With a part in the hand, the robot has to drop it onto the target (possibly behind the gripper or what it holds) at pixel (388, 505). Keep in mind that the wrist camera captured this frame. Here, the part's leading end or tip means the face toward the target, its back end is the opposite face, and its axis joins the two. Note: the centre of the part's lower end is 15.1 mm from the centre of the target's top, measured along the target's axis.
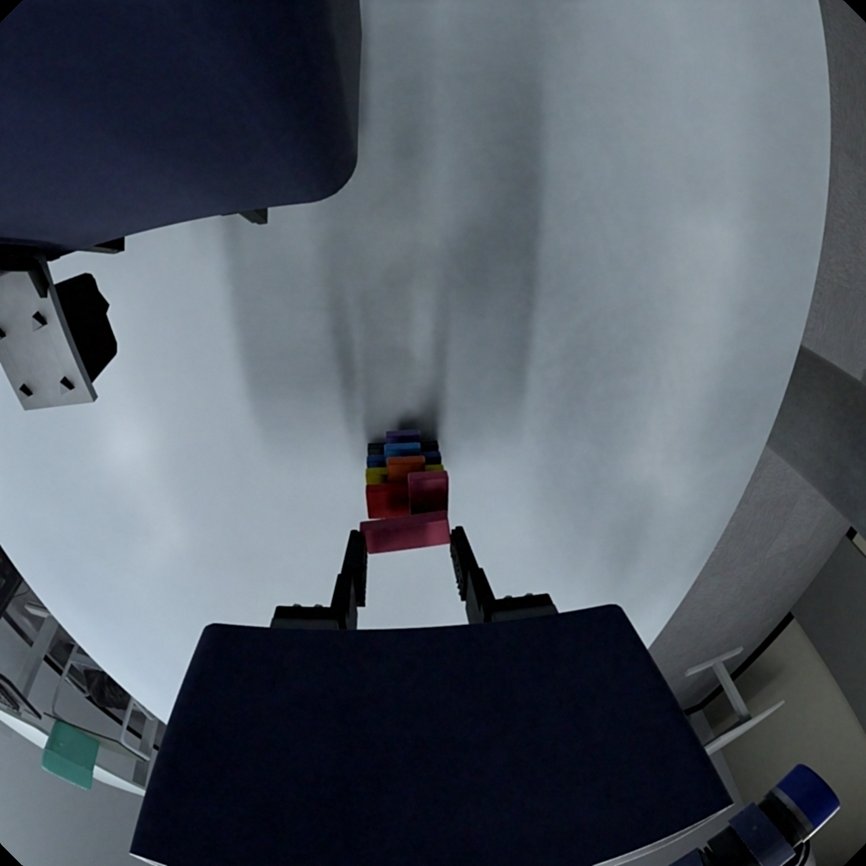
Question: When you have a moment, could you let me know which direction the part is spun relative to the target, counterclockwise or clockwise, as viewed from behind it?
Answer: Counterclockwise

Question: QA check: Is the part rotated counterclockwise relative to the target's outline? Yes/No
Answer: Yes

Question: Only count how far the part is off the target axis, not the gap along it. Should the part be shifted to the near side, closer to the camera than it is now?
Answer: Yes

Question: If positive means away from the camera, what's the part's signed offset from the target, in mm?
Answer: +2.5 mm

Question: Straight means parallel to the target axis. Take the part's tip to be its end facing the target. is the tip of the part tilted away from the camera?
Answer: no

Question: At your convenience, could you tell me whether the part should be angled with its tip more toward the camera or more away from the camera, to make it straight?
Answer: Away

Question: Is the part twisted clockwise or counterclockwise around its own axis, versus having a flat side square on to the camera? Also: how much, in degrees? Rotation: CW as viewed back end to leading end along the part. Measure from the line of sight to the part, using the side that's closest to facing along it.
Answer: Counterclockwise, 7 deg
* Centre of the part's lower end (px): [405, 527]
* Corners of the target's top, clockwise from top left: [364, 491], [410, 489], [410, 518], [367, 520]
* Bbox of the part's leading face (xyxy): [359, 508, 450, 544]
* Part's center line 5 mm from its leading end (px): [406, 535]
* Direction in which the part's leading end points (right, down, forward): [-0.09, -0.60, 0.79]
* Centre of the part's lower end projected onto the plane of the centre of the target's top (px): [404, 508]
